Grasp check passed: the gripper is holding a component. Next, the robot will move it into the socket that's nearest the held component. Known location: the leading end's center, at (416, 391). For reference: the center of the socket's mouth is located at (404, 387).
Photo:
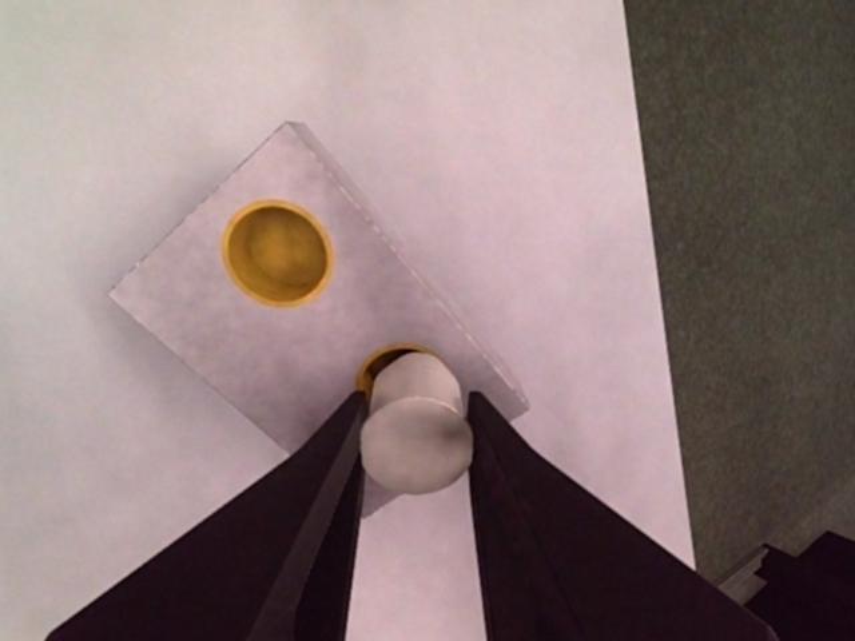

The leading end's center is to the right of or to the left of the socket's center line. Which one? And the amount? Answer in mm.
3.5 mm right
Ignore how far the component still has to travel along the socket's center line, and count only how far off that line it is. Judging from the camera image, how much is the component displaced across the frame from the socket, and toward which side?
3.5 mm toward the right
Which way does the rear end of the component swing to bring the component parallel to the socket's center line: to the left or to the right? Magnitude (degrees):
0 deg
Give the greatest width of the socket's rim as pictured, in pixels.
87
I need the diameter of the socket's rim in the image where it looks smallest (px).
75
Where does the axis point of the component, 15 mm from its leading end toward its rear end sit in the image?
(416, 421)
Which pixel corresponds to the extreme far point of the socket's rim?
(403, 424)
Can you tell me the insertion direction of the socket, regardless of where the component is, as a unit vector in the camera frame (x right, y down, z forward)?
[-0.03, -0.37, 0.93]
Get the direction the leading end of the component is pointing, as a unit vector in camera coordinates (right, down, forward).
[-0.02, -0.36, 0.93]
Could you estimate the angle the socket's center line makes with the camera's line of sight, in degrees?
30
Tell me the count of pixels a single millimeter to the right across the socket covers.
3.5
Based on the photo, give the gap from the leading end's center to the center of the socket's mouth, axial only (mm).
2.3
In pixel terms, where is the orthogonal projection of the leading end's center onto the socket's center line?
(404, 391)
